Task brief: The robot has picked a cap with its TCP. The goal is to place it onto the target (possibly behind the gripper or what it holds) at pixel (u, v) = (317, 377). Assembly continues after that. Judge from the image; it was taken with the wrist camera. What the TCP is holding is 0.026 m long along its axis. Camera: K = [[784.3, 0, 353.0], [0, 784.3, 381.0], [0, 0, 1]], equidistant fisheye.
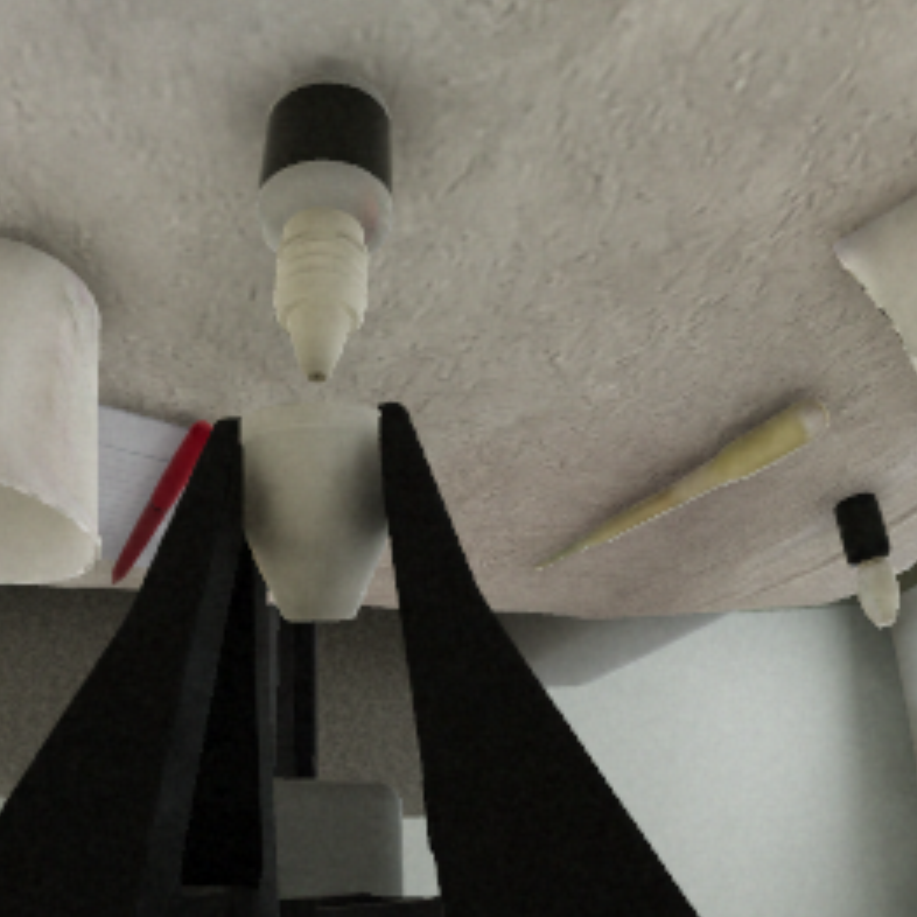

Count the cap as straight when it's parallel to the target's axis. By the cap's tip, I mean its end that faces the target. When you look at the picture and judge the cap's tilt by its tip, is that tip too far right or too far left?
The tip is too far left.
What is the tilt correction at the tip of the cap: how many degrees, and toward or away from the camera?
14° away from the camera
